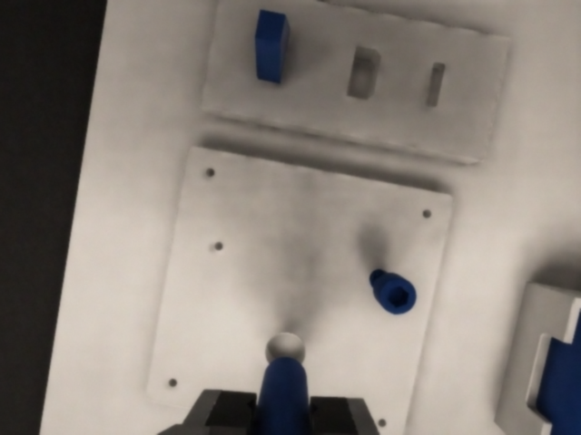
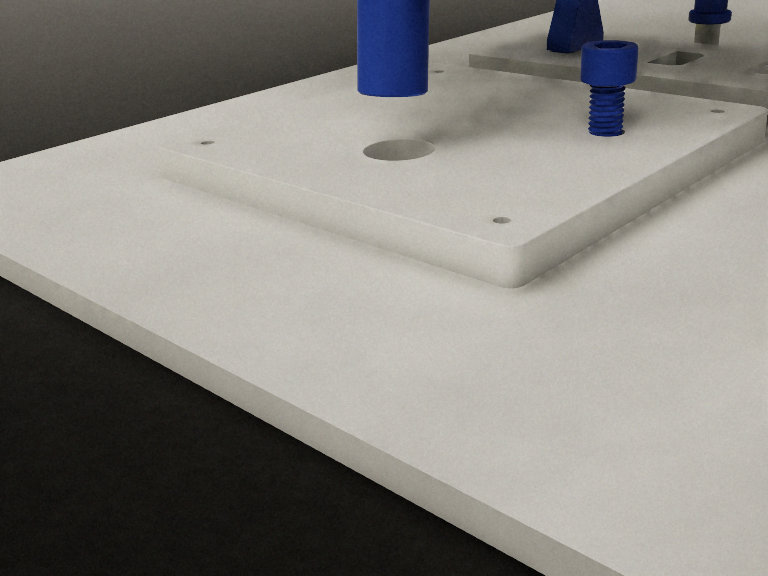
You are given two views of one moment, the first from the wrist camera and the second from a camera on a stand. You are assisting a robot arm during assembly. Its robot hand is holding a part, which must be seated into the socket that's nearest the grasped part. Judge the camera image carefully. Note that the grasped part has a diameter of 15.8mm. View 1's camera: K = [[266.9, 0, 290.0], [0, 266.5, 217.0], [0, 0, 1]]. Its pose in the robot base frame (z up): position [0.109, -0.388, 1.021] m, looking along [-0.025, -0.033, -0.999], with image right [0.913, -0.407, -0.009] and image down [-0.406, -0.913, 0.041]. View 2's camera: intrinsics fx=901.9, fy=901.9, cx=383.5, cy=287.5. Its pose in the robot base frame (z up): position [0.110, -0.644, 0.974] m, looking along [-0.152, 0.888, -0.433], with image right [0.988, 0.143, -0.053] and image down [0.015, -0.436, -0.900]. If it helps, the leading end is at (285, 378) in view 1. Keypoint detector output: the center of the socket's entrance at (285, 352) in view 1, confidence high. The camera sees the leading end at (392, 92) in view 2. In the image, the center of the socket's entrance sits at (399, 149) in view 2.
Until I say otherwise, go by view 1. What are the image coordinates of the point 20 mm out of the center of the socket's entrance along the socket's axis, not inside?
(283, 384)

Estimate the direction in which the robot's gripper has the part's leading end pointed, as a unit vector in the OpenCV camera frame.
[0.02, 0.08, 1.00]

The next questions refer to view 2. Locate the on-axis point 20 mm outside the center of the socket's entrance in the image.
(394, 62)

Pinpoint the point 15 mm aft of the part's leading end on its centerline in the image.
(393, 23)

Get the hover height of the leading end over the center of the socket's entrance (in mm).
13.8 mm

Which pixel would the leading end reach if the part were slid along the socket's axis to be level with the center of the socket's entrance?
(395, 151)

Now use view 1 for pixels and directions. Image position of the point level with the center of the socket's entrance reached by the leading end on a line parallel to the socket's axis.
(286, 357)

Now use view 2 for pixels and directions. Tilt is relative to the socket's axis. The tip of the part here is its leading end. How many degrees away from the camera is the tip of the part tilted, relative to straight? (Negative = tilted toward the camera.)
-6.1°

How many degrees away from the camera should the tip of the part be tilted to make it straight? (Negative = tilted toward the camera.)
6.1°

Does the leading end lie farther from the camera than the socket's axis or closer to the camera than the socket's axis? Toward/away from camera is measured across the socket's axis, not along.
Closer

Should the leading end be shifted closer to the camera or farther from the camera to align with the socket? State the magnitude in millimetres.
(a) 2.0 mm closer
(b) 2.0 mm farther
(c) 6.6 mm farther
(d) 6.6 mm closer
b

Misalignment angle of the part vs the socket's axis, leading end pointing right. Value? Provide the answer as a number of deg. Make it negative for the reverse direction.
-3.3

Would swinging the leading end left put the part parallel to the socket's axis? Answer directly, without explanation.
No
